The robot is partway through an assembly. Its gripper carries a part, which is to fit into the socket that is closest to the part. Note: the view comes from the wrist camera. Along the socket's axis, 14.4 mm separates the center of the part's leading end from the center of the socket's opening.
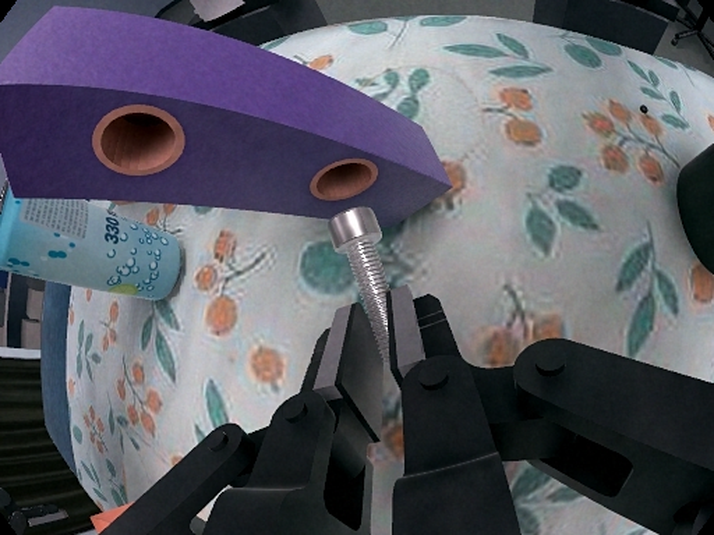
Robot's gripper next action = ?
Swing the part's back end 4° toward the camera, pivoting on its leading end. Move the part 2.2 mm right. Then push it straight in.
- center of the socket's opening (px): (344, 181)
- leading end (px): (349, 217)
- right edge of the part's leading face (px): (372, 209)
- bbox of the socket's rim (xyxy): [316, 162, 371, 196]
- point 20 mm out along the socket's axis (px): (360, 229)
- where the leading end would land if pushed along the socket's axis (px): (339, 184)
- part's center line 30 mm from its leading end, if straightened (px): (375, 300)
